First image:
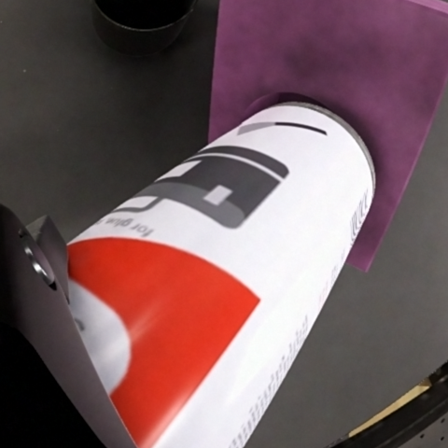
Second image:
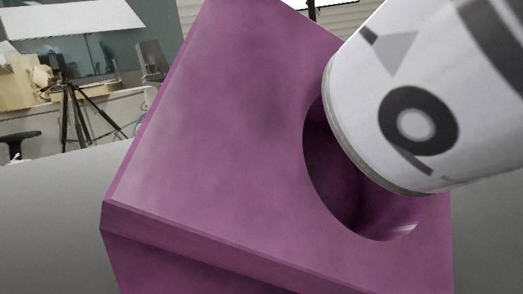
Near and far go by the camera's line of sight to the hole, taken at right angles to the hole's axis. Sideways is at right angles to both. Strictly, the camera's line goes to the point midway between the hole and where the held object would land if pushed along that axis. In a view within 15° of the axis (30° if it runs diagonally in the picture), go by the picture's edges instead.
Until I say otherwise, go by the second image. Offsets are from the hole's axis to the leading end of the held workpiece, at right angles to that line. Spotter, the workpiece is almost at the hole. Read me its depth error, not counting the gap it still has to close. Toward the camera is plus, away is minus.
-3.0 mm

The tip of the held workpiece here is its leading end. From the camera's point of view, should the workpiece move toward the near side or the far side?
Toward the near side.

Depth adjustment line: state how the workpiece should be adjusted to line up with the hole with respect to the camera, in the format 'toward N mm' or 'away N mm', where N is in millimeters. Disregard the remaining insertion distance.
toward 3.0 mm

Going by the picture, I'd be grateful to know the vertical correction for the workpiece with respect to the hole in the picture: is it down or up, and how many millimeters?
Down, 9.2 mm

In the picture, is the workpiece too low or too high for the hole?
It's too high in the picture.

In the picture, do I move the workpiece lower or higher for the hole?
Move it lower in the picture.

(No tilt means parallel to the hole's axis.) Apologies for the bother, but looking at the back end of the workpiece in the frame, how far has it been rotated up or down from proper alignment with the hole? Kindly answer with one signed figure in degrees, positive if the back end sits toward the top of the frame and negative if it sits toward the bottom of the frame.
+3.7°
